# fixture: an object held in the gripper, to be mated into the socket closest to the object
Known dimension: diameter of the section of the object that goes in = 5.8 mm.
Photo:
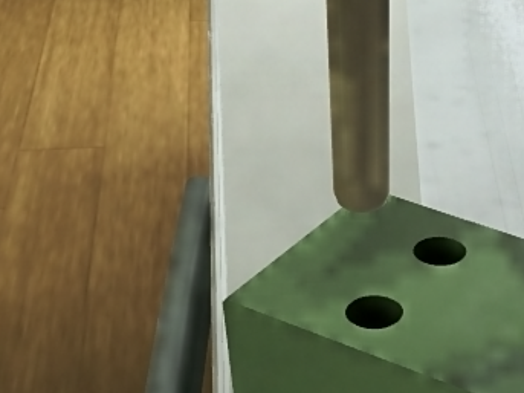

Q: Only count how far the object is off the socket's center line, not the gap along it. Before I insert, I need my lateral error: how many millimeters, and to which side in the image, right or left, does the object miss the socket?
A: 1.1 mm, left

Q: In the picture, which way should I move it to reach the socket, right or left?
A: right

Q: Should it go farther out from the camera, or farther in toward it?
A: Farther out from the camera, 3.8 mm.
